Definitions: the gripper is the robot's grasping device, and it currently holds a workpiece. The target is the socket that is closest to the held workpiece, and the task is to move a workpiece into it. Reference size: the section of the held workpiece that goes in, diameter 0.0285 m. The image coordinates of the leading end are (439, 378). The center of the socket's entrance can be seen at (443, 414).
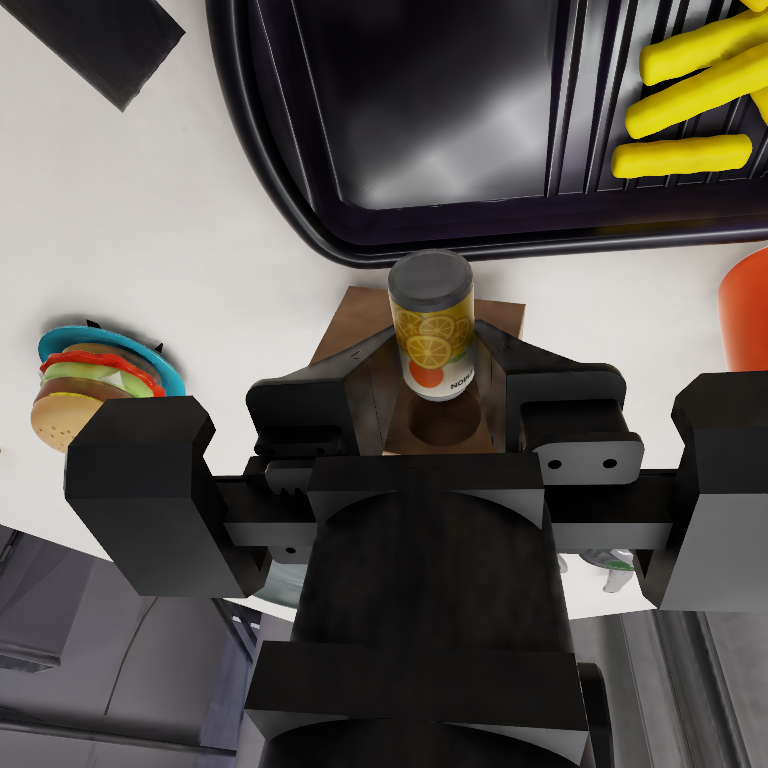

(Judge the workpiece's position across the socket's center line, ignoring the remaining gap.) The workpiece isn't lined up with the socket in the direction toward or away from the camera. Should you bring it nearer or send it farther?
Farther
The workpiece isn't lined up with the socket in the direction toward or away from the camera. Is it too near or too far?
Too near
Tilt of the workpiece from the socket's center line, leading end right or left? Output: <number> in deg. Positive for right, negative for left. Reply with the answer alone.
1
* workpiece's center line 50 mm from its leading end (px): (429, 281)
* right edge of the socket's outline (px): (481, 411)
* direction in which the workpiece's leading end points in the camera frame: [0.15, 0.63, 0.76]
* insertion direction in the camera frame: [0.13, 0.63, 0.77]
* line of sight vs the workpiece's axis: 40 degrees
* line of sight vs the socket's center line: 36 degrees
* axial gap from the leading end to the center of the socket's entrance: 29.6 mm
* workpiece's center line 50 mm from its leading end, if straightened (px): (431, 281)
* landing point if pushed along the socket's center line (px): (442, 421)
